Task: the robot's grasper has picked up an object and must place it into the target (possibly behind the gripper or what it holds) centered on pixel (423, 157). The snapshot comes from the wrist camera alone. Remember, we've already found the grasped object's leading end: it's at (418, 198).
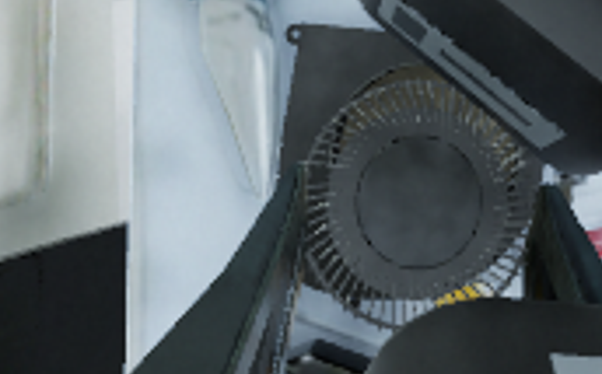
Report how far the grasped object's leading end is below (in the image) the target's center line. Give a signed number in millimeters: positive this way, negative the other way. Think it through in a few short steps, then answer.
Leading end at (418, 198), target at (423, 157)
Gap along the axis ≈ 40.9 mm
Pushed straight in, it lands at (431, 168)
Its miss has a component of 10.4 px toward the bottom of the picture
Scale that way ≈ 3.16 px/mm
Offset = 10.4 / 3.16 = 3.3 mm
Answer: 3.3
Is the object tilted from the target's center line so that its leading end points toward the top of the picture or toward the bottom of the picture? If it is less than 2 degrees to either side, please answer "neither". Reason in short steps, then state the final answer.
Leading end at (418, 198)
10 mm back along its center line: (420, 202)
If it were straight, that would be at (413, 209)
The difference has a component of 7.2 px toward the top of the picture
At about 4.44 px/mm, that's 7.2 / 4.44 = 1.6 mm
Its tail end leans asin(1.6 / 10) = 9° that way, so its leading end points toward the bottom of the picture
Answer: Down
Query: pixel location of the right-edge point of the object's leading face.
(534, 200)
